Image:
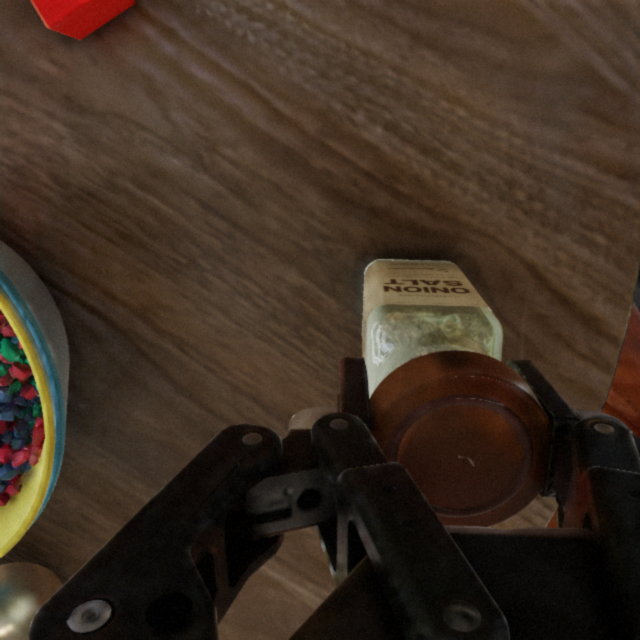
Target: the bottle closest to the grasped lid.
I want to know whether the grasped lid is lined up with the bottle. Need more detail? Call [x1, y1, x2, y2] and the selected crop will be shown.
[280, 270, 560, 550]
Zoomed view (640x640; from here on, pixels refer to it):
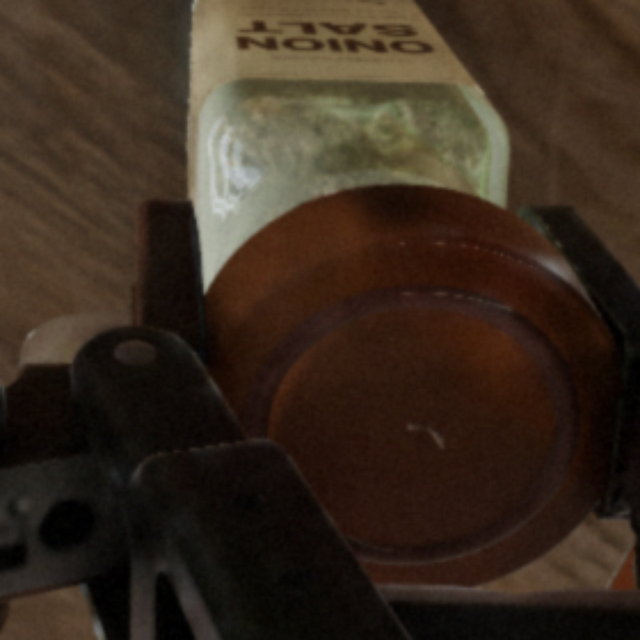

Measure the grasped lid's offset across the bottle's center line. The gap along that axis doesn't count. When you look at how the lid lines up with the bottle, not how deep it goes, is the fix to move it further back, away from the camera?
Yes

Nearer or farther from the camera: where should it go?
farther

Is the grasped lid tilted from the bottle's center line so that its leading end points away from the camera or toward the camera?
toward

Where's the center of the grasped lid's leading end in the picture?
(389, 366)

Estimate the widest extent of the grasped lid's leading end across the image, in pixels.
409 px

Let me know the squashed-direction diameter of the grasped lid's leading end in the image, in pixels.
344 px

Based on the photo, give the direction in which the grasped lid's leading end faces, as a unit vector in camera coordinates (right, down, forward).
[0.03, -0.37, 0.93]

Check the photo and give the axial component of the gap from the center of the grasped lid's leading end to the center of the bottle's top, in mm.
20.6 mm

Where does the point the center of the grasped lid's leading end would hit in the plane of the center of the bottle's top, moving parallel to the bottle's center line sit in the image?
(363, 285)
